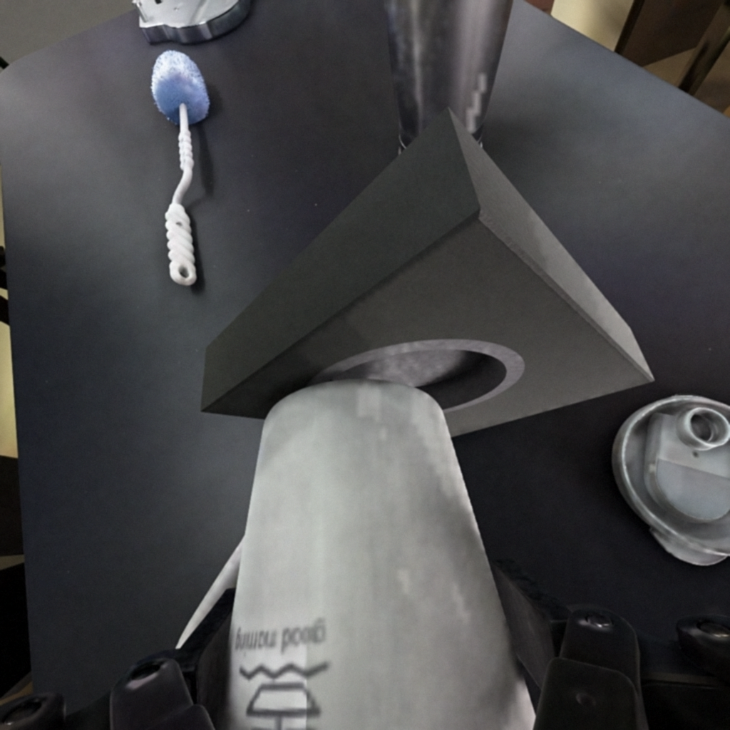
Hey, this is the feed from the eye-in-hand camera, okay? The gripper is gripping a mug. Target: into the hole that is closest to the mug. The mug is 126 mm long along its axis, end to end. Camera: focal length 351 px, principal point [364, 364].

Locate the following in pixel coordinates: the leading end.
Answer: [355, 423]

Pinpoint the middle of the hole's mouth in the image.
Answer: [412, 391]

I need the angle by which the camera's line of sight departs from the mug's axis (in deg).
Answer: 64

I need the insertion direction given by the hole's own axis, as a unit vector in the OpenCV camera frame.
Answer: [-0.10, -0.91, 0.41]

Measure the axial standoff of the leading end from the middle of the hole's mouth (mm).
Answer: 9.3

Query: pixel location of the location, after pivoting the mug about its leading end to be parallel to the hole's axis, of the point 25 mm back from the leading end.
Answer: [361, 488]

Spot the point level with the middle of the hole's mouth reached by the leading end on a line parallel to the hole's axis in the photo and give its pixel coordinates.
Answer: [353, 402]

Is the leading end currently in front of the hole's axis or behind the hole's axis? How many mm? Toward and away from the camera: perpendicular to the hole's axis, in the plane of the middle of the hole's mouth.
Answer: 4.6 mm behind

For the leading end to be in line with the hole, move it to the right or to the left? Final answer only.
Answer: Right

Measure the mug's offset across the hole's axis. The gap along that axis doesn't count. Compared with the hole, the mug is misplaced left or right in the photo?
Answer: Left

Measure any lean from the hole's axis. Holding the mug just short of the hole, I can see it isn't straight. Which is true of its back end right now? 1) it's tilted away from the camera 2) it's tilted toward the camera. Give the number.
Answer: 2

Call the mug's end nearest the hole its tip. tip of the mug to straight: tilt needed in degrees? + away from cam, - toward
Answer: -11°
